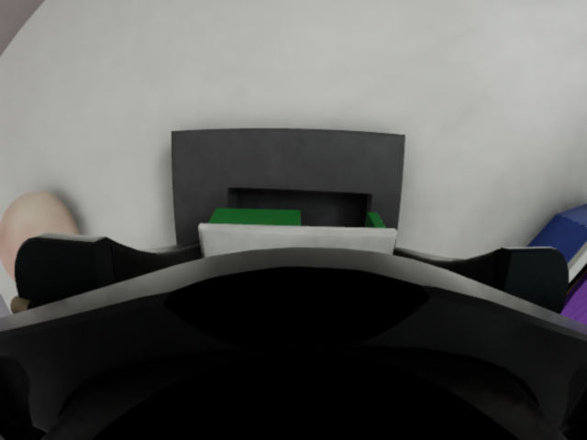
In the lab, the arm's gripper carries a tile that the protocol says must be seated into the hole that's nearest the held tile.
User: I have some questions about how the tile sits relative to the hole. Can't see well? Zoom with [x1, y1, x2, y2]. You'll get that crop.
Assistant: [170, 120, 440, 390]
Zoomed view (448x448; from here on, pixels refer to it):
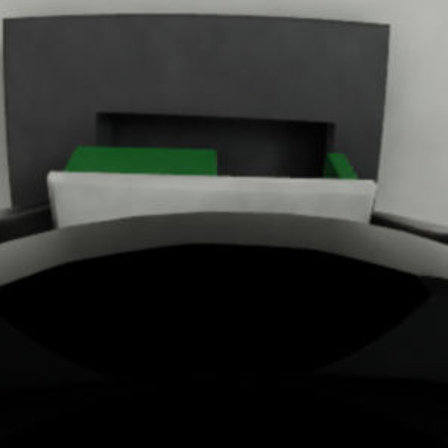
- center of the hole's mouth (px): x=210, y=209
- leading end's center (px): x=207, y=240
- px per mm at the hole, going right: 4.0
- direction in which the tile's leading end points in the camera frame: [0.00, -0.43, 0.90]
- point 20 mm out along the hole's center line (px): x=200, y=240
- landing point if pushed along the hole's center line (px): x=212, y=224
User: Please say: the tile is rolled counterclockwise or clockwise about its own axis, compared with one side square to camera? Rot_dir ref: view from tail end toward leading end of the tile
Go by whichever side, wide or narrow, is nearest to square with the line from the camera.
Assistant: clockwise
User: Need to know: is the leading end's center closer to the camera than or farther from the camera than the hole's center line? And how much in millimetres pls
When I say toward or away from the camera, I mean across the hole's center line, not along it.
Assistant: farther, 4 mm
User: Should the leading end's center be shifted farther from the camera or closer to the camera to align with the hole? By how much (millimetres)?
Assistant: closer, 4 mm
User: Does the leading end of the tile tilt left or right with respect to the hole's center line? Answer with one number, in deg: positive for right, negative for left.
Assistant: -9
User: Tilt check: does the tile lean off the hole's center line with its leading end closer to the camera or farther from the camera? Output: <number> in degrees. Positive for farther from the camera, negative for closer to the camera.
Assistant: -9
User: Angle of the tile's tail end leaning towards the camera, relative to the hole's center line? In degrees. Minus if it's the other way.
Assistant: -9
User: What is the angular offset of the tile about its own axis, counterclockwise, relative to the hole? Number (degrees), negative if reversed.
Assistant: -1
